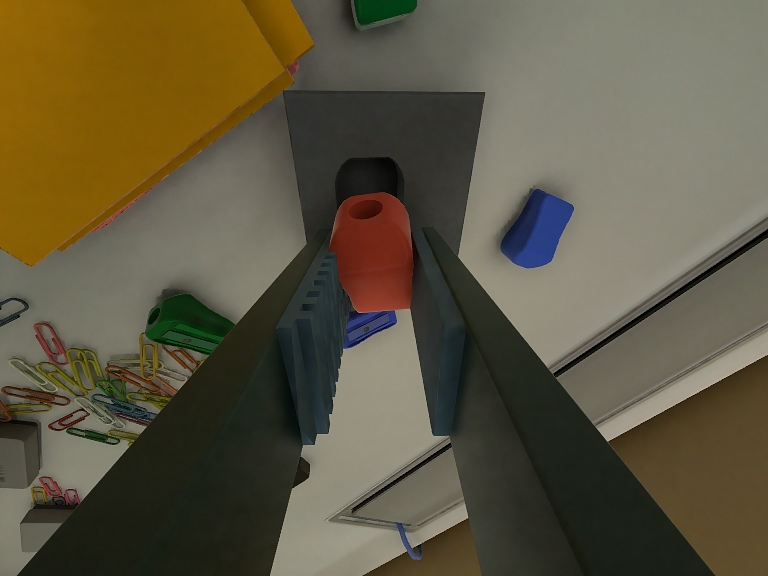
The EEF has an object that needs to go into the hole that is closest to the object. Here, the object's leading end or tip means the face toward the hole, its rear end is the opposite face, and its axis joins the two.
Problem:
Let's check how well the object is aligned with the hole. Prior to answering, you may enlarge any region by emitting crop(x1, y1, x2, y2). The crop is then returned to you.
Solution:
crop(220, 80, 490, 350)
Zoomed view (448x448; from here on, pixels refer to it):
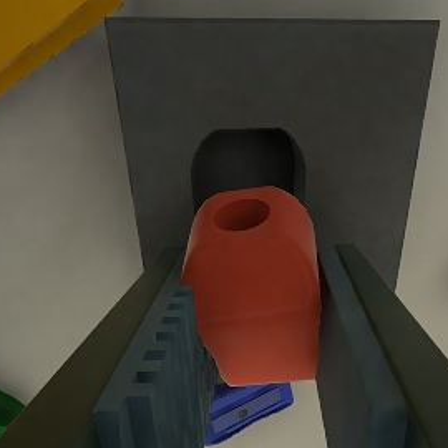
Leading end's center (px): x=262, y=279
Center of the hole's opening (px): x=250, y=229
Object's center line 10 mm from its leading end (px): x=261, y=319
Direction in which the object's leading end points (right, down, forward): [0.01, -0.74, 0.68]
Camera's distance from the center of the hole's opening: 9.8 cm
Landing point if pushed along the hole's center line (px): x=251, y=243

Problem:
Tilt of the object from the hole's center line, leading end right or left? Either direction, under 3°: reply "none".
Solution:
Right

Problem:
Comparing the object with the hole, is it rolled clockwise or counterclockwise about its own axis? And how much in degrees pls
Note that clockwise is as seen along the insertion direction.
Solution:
9.8° counterclockwise

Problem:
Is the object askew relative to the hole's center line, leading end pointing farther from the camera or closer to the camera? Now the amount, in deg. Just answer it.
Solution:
10.9° closer

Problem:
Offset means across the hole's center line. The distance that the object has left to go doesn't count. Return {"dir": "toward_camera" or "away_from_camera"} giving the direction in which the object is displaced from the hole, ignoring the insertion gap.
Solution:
{"dir": "away_from_camera"}

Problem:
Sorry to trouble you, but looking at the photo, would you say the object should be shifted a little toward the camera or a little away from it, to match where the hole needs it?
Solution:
toward

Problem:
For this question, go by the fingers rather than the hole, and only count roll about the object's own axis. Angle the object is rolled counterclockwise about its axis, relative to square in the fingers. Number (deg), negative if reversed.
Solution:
7.9
